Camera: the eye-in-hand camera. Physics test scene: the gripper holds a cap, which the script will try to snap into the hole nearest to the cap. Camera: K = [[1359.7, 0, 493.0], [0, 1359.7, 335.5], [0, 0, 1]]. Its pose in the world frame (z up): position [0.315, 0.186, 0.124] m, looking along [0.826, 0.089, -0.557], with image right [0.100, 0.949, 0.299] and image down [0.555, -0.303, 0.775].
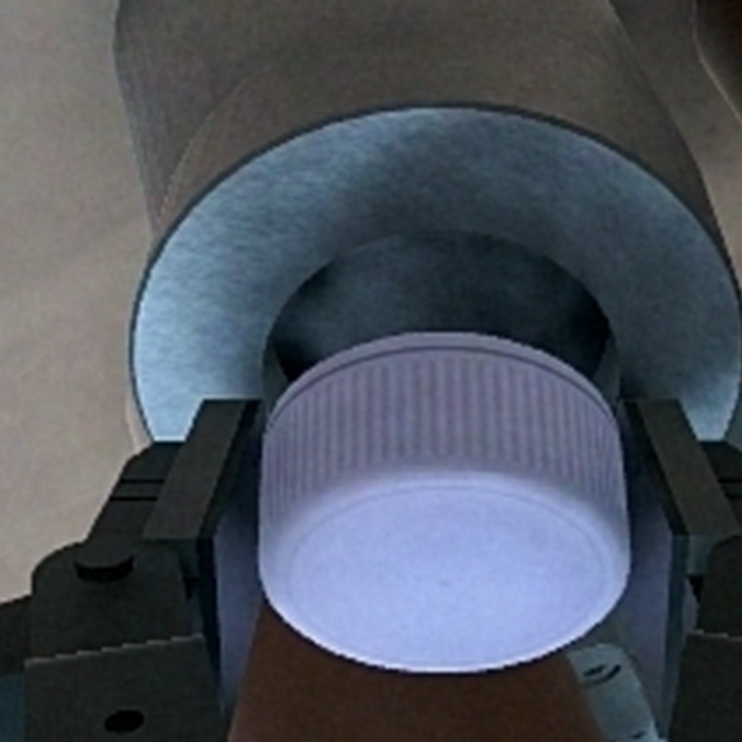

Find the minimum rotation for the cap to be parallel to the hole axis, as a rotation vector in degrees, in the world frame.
[-2, -10, -3]
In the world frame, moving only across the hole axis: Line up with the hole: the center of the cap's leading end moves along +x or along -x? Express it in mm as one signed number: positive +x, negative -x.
-4.2
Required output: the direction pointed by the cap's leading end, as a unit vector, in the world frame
[0.16, 0.25, -0.95]
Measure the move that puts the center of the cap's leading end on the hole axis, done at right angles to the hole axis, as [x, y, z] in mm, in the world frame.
[-4.2, 1.0, -1.3]
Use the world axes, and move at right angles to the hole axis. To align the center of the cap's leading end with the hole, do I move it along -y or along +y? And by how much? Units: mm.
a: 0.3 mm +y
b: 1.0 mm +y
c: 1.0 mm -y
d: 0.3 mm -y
b
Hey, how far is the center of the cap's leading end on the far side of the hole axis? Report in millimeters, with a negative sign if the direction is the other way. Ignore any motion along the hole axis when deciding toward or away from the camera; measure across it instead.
4.6
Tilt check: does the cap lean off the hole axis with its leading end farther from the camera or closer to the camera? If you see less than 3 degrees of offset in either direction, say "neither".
Closer
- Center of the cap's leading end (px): [442, 446]
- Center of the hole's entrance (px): [442, 383]
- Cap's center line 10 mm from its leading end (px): [442, 516]
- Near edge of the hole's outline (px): [439, 229]
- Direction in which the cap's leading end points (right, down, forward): [-0.03, -0.73, 0.69]
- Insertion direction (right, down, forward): [-0.04, -0.58, 0.81]
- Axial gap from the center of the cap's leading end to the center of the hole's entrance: 6.3 mm
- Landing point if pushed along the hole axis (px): [441, 412]
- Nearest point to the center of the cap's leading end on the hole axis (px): [442, 416]
